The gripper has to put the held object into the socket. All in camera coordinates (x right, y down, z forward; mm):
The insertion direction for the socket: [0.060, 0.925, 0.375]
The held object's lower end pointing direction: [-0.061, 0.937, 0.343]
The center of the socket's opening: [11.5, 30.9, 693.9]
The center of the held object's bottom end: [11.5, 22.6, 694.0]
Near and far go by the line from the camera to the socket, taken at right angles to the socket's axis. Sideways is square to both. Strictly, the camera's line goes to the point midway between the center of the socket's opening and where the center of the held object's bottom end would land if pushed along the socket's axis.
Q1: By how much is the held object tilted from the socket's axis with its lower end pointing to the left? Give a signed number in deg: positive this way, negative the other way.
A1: 7
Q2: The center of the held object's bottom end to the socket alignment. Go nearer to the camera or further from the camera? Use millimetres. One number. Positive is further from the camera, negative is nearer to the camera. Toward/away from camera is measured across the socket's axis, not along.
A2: -3.2
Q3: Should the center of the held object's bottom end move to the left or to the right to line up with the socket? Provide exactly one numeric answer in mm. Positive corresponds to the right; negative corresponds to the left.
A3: -0.4
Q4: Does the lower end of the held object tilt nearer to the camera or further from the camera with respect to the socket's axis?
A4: Nearer
